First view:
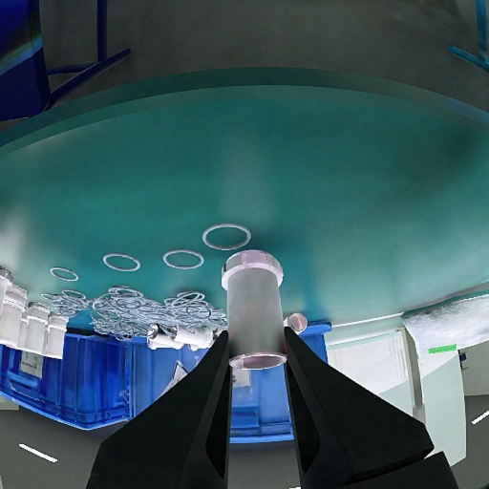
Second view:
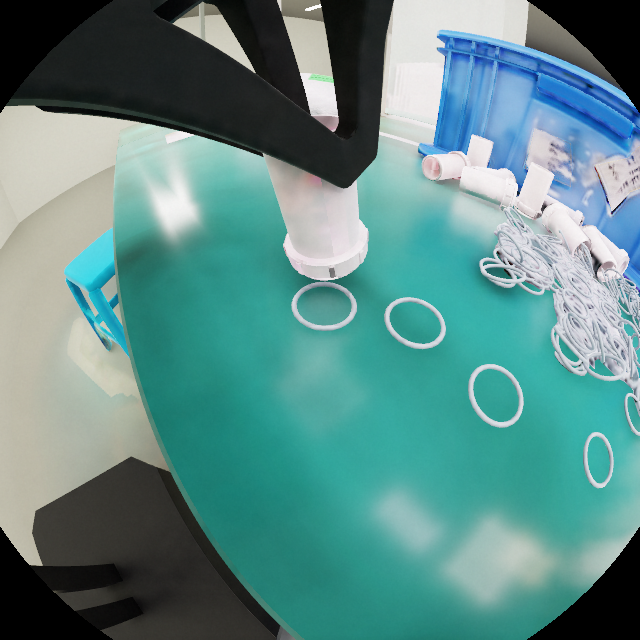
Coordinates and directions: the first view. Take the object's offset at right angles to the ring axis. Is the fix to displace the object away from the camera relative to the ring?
No
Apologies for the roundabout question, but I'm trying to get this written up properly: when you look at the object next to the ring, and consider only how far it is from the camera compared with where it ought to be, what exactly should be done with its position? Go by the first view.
Move it closer to the camera
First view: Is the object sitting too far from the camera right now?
Yes
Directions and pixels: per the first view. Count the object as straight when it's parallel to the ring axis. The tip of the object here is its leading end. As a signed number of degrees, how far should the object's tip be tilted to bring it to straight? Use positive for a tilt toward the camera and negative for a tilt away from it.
+13°
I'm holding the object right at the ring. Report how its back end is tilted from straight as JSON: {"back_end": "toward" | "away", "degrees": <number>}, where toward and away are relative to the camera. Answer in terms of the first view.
{"back_end": "toward", "degrees": 13}
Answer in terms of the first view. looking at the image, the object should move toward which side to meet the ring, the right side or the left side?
the left side
